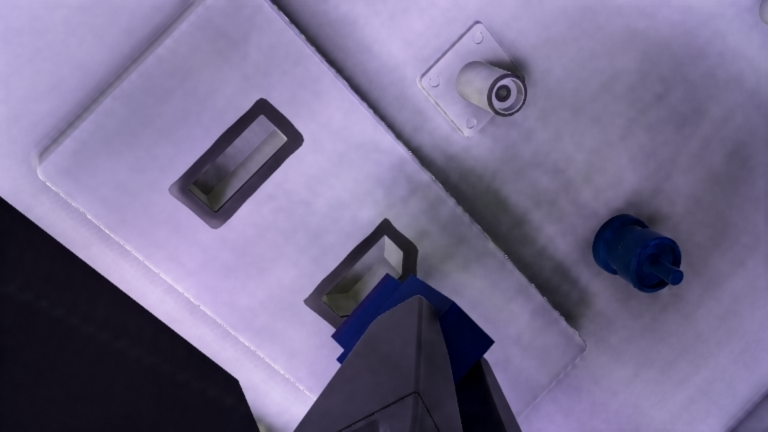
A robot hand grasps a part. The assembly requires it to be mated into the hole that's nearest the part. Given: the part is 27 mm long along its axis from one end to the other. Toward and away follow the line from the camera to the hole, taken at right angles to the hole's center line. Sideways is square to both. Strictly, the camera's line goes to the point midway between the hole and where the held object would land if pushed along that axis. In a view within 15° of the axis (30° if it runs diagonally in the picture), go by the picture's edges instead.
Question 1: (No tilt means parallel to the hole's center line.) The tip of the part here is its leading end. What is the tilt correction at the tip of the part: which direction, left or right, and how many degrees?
Right, 7°

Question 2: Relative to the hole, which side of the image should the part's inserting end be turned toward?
Right

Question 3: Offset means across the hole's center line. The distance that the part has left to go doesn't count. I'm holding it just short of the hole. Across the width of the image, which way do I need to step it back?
To the right.

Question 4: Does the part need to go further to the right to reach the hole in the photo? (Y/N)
Y

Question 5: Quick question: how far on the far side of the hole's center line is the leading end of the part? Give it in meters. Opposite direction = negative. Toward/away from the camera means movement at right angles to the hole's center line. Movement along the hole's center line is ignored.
0.002

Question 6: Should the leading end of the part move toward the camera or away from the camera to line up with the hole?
Toward
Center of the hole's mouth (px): (368, 280)
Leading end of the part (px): (371, 316)
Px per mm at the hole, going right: 4.9
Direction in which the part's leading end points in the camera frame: [-0.41, -0.23, 0.88]
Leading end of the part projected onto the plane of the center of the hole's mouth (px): (358, 298)
